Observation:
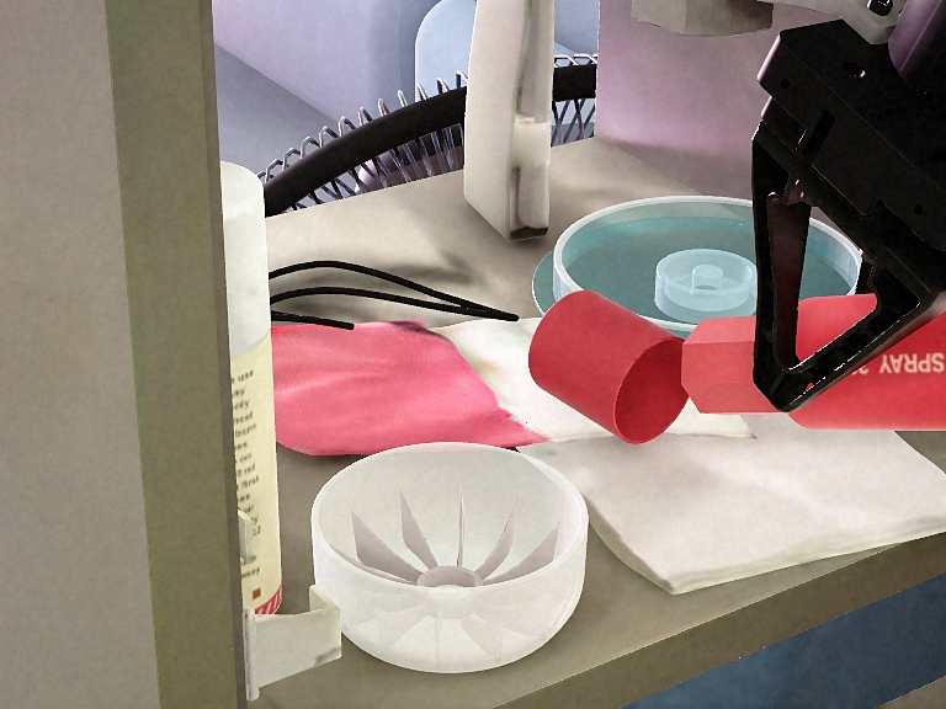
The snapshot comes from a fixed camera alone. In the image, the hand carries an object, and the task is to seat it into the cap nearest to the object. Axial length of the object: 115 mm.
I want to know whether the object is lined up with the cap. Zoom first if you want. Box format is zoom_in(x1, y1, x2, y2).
zoom_in(436, 160, 946, 670)
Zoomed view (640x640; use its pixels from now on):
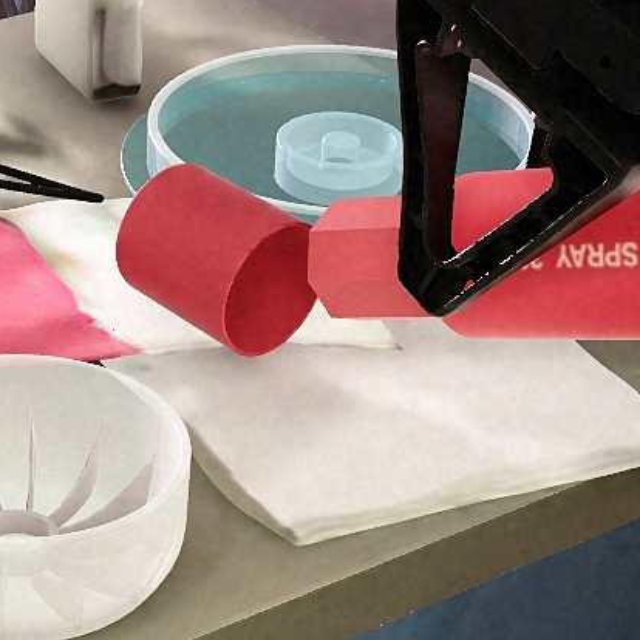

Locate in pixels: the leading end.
[349, 260]

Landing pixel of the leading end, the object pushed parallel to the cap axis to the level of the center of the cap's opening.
[301, 233]

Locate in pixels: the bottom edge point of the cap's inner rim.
[240, 350]

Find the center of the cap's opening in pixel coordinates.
[275, 290]

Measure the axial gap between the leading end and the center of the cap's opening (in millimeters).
15.0 mm

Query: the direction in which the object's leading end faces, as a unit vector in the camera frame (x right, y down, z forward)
[-0.64, 0.03, 0.77]

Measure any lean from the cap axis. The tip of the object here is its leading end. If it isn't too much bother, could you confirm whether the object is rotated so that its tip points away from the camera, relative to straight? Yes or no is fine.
Yes

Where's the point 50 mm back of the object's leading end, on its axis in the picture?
[524, 254]

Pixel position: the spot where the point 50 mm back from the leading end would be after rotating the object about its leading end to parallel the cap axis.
[522, 356]
